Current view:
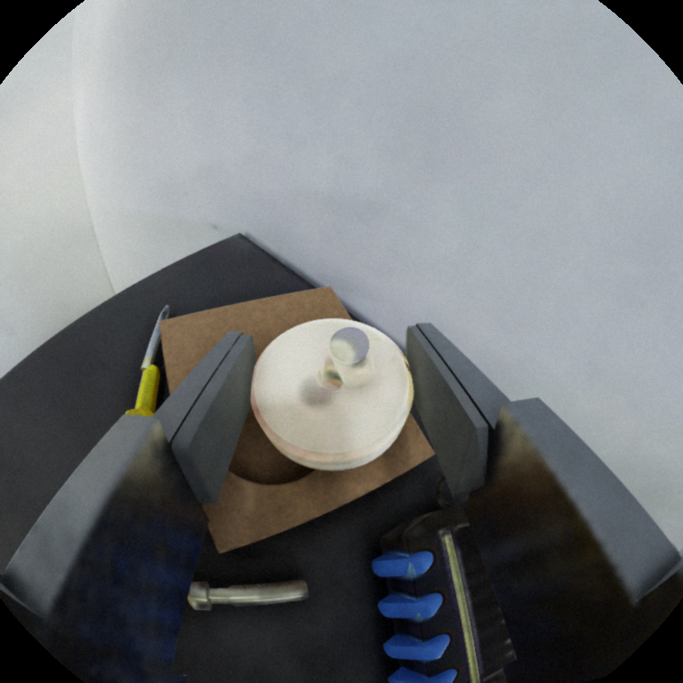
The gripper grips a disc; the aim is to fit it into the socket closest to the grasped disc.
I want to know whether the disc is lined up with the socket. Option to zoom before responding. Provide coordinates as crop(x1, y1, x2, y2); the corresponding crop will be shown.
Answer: crop(120, 300, 490, 670)
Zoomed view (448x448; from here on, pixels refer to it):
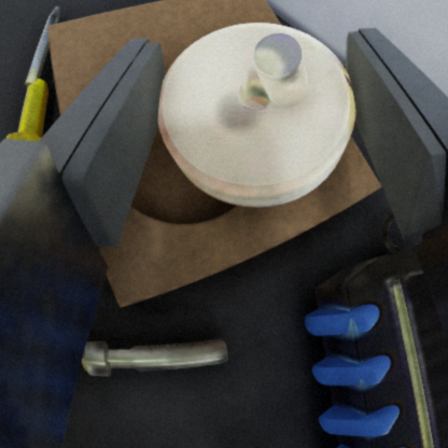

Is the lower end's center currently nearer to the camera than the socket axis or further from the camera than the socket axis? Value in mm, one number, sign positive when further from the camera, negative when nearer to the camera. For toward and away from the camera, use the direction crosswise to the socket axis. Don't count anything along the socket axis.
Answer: 4.1

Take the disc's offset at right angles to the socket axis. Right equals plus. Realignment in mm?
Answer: -16.2 mm

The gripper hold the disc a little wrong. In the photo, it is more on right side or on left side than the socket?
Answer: Right side

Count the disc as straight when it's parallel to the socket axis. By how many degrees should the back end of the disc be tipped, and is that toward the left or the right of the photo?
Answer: 14°, toward the right.

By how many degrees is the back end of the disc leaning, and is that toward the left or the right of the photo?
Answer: 14°, toward the left.

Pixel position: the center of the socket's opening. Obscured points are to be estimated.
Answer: x=181, y=144

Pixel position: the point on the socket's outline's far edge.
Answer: x=203, y=79

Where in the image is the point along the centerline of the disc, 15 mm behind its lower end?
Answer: x=255, y=85

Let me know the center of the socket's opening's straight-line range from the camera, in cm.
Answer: 9.5 cm

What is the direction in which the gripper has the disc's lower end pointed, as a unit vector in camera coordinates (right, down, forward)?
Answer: [0.00, 0.62, 0.78]

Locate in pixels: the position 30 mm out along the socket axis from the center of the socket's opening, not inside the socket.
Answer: x=187, y=84

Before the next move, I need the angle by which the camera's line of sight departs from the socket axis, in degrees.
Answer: 22

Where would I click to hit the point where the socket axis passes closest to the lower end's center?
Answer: x=184, y=116

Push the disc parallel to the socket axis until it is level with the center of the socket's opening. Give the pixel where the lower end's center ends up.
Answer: x=244, y=147
